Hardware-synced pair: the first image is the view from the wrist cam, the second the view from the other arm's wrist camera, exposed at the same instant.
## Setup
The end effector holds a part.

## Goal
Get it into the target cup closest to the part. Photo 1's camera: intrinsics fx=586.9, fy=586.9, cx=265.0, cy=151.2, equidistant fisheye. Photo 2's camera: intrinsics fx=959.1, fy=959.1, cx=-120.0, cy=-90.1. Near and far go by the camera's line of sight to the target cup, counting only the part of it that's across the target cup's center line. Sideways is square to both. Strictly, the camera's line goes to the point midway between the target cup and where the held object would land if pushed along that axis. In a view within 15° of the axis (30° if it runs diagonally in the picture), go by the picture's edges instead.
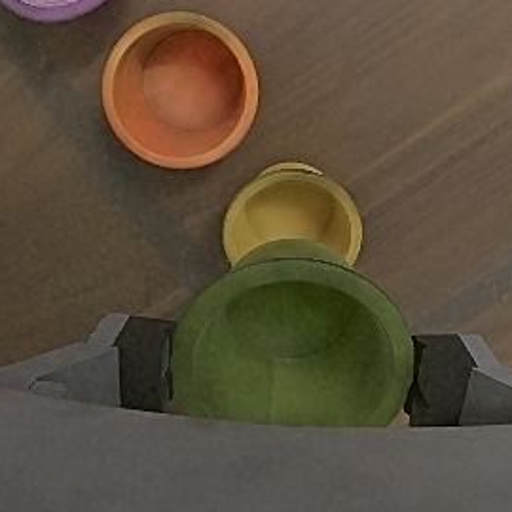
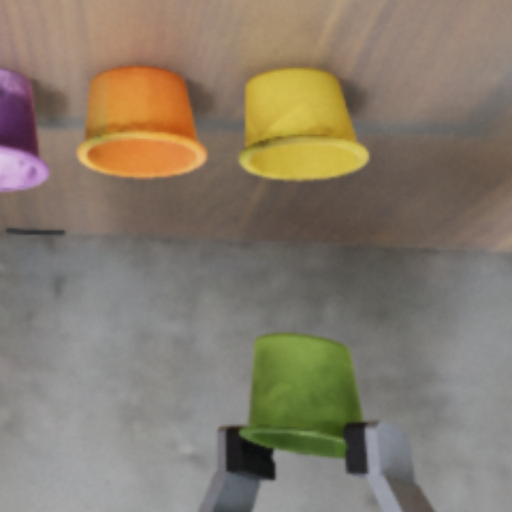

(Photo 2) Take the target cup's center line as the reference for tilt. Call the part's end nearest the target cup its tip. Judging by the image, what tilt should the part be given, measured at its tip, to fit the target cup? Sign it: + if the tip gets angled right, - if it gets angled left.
-4°
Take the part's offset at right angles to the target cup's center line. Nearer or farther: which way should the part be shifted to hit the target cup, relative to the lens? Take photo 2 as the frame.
Farther
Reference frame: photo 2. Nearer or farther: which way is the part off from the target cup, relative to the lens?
Nearer
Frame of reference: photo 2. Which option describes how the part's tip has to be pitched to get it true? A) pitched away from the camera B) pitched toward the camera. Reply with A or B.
B
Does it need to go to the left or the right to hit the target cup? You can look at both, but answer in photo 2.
right
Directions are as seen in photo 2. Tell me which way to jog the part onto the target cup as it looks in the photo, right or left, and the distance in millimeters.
Right, 11.1 millimeters
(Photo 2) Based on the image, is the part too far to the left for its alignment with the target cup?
Yes
